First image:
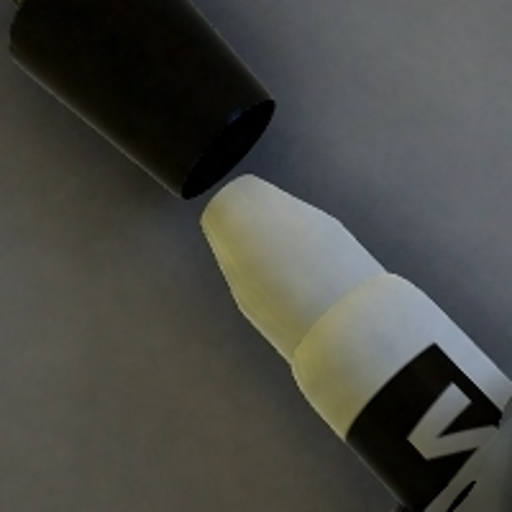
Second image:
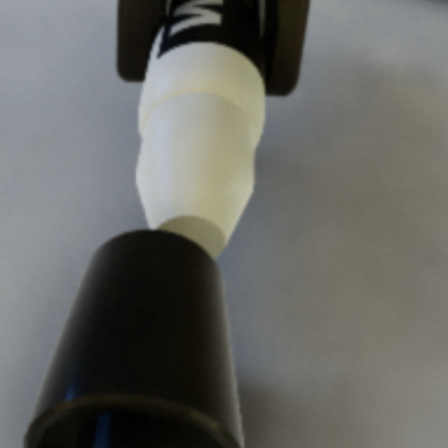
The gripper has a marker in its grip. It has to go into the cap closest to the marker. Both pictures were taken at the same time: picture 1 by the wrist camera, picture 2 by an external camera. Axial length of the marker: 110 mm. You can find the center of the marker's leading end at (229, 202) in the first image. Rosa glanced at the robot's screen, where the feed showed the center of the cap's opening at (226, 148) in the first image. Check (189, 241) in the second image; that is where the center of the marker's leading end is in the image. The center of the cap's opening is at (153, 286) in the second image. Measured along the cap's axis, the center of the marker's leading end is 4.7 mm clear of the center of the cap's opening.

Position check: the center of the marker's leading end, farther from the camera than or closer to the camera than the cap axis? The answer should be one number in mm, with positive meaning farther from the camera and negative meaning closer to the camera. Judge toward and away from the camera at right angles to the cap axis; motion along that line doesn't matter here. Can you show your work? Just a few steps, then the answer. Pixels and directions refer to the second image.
The second image: leading end at (189, 241), cap at (153, 286)
The first image: leading end at (229, 202), cap at (226, 148)
Let g be the gap along the axis, d the offset away from the second image's camera, and s the offset to the right in the second image
s ≈ 3.3 mm
In the second image it looks 5.5 mm out along the axis: 0.66 g - 0.75 d + 0.03 s = 5.5
In the first image it looks 4.1 mm out along the axis: 0.97 g + 0.24 d + 0.06 s = 4.1
Solving: g = 4.8 mm, d = -3.0 mm
Answer: -3.0

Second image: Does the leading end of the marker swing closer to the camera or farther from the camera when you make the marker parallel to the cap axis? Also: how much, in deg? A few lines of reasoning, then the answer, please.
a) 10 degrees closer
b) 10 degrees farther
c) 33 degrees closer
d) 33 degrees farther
Leading end at (189, 241)
50 mm back along its center line: (212, 23)
If it were straight, that would be at (207, 68)
The difference has a component of 47.3 px closer to the camera
At about 5.41 px/mm, that's 47.3 / 5.41 = 8.7 mm
Its tail end leans asin(8.7 / 50) = 10° that way, so its leading end points farther from the camera
Answer: a

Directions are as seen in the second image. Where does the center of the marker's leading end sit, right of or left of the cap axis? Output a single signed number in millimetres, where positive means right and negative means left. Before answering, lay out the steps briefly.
Leading end at (189, 241), cap at (153, 286)
Gap along the axis ≈ 4.7 mm
Pushed straight in, it lands at (186, 268)
Its miss has a component of 30.9 px right
Scale that way ≈ 9.3 px/mm
Offset = 30.9 / 9.3 = 3.3 mm
Answer: 3.3
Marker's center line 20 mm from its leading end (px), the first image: (351, 332)
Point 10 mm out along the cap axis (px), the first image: (291, 212)
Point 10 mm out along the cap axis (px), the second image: (161, 231)
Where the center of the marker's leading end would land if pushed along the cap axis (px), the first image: (197, 171)

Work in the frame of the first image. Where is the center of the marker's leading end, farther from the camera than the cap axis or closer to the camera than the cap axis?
Closer
